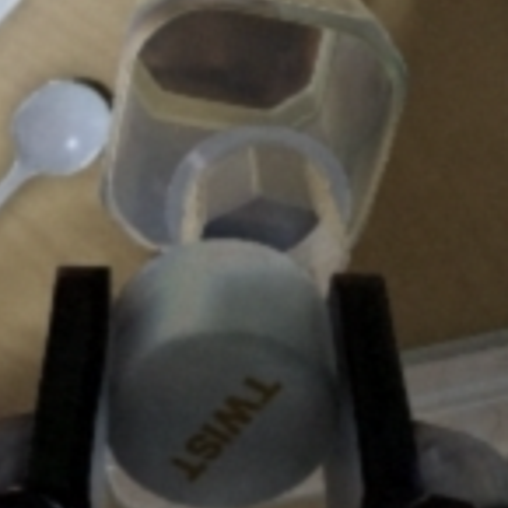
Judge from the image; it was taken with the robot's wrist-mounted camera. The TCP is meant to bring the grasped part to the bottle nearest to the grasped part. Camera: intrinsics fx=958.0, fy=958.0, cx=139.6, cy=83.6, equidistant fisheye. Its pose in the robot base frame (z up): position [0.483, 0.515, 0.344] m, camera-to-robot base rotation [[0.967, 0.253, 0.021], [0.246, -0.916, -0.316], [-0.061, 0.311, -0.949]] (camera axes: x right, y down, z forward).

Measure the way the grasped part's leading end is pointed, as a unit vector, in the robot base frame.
[0.00, -0.01, -1.00]
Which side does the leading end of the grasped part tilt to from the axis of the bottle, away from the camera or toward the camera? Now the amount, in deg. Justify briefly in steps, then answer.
Leading end at [218, 336]
20 mm back along its center line: [220, 421]
If it were straight, that would be at [220, 422]
The difference has a component of 1.2 px toward the camera
At about 6.2 px/mm, that's 1.2 / 6.2 = 0.2 mm
Its rear end leans asin(0.2 / 20) = 1° that way, so its leading end points away from the camera
Answer: Away, 1°
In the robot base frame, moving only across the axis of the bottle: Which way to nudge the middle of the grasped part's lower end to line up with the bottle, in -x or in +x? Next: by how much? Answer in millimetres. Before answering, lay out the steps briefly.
Move right ≈ 7.5 mm, along [0.94, 0.35, 0.00]
Move away from the camera ≈ -2.5 mm, along [0.35, -0.94, 0.00]
x: 7.5 × 0.94 + -2.5 × 0.35 = 6.2 mm
Answer: +x, 6.2 mm
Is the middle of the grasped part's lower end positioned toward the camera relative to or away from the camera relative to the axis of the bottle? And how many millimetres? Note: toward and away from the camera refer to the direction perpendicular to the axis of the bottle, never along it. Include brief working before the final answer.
Leading end at [218, 336], bottle at [265, 266]
Gap along the axis ≈ 15.0 mm
Pushed straight on, it lands at [217, 284]
Its miss has a component of 14.1 px away from the camera
Scale that way ≈ 5.57 px/mm
Offset = 14.1 / 5.57 = 2.5 mm
Answer: Away, 2.5 mm
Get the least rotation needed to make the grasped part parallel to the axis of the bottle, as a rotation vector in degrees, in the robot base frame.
[1, 0, 0]
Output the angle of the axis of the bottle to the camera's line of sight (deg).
29°
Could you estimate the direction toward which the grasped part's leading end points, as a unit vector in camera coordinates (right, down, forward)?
[0.06, -0.30, 0.95]
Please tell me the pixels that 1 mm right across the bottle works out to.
6.5
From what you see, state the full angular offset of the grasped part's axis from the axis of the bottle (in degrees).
1°
